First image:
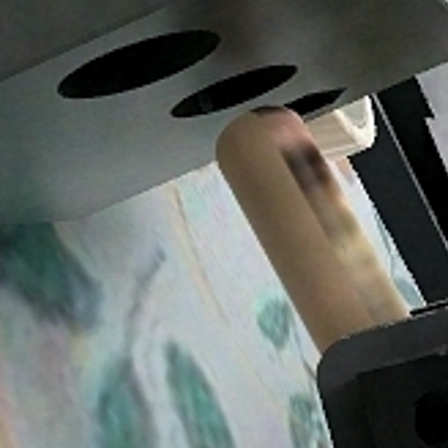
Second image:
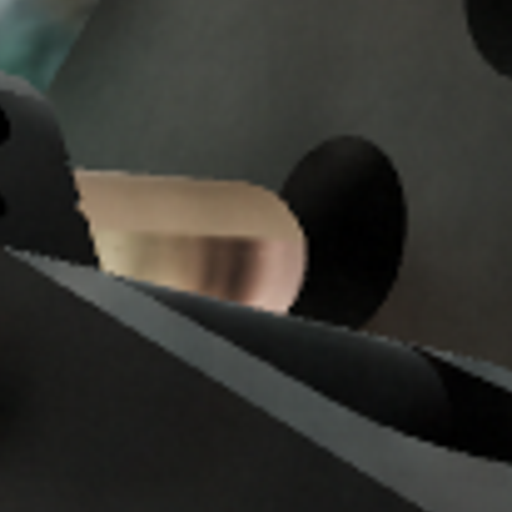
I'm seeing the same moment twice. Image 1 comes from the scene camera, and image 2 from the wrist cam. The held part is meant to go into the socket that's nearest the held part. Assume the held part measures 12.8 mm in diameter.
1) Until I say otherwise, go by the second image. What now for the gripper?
Tilt the held part's back end 5° toward the top of the picture and 6° further from the camera, pivoting on its leading end. Move the held part 0.003 m toward the top of the picture and 0.004 m nearer to the camera. Then push it straight in.
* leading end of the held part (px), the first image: (245,116)
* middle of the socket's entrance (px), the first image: (234,91)
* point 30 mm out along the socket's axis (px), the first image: (318,308)
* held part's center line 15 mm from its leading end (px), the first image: (299,214)
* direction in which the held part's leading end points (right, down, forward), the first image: [-0.49, -0.86, 0.12]
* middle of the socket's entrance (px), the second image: (332,238)
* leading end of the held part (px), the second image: (274,261)
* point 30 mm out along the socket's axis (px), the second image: (26,185)
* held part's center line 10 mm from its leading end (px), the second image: (185,256)
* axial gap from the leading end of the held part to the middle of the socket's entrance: 0.003 m
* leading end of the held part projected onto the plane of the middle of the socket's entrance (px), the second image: (299,265)
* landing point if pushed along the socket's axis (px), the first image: (238,97)
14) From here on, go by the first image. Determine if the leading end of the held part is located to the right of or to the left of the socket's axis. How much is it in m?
0.000 m
